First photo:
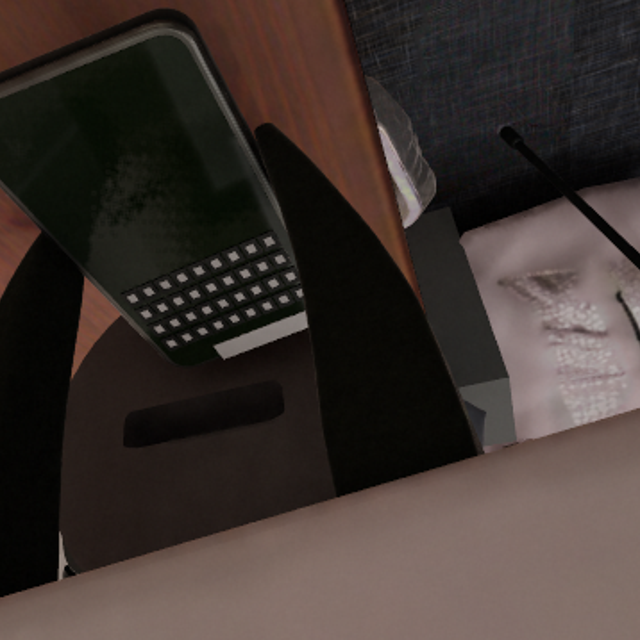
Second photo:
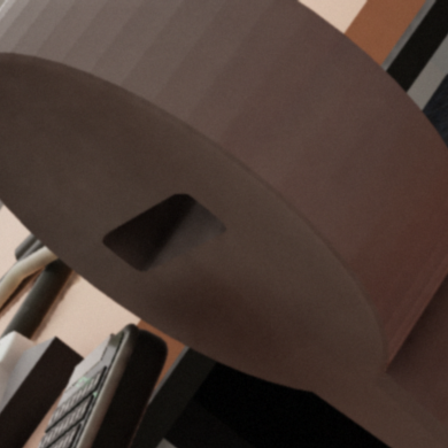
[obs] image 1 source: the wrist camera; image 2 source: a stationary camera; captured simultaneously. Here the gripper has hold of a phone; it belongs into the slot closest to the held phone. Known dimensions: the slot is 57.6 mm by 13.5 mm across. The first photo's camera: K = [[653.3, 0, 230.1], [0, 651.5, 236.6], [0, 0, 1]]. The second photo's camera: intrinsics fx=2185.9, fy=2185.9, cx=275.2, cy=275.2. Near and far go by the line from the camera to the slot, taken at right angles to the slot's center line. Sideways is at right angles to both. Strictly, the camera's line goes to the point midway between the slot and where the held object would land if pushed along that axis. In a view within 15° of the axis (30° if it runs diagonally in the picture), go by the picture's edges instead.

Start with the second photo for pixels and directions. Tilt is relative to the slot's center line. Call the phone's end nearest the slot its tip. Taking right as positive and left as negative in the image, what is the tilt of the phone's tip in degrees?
-11°

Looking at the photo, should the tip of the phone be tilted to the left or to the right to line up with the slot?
To the right.

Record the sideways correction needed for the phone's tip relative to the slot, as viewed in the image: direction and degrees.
Right, 11°

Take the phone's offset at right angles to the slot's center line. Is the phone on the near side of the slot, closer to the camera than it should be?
No

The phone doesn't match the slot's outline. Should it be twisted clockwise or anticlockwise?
clockwise

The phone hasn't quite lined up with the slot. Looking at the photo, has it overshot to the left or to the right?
It has overshot to the right.
